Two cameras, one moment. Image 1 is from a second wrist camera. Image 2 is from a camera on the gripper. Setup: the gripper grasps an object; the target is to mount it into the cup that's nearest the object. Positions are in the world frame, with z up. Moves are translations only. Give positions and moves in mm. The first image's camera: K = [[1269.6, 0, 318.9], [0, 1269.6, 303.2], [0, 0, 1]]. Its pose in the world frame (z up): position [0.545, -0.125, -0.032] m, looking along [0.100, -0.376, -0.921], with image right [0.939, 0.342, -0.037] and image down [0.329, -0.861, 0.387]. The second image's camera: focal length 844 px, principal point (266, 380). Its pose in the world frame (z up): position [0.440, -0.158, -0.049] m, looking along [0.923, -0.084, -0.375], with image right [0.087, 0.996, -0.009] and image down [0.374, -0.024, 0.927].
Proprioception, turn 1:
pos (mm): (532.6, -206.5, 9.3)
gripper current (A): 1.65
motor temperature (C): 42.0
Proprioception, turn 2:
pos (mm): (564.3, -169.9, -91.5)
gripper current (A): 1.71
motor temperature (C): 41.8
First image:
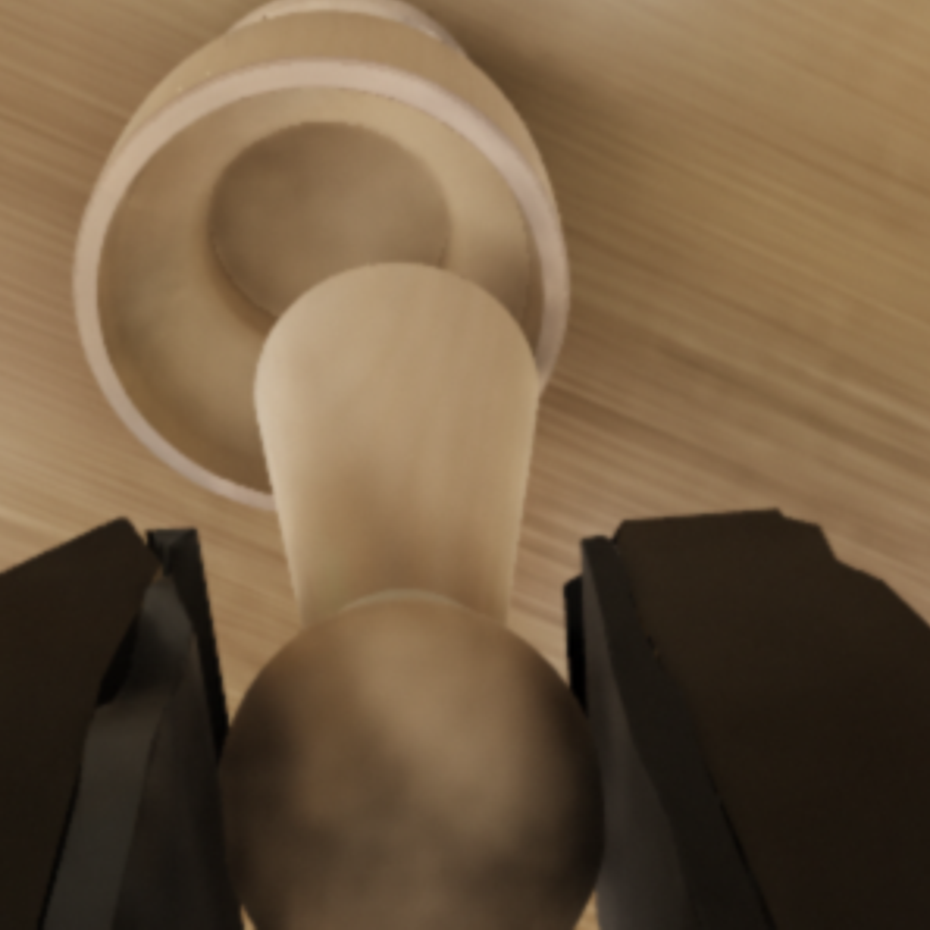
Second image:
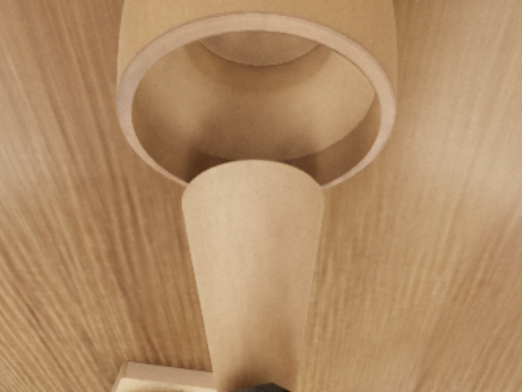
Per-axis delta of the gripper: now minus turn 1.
(31.7, 36.6, -100.8)
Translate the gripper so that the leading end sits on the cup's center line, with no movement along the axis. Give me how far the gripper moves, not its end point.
(-8.1, 1.2, 0.0)
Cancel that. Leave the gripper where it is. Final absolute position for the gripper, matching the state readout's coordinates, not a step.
(564.3, -169.9, -91.5)
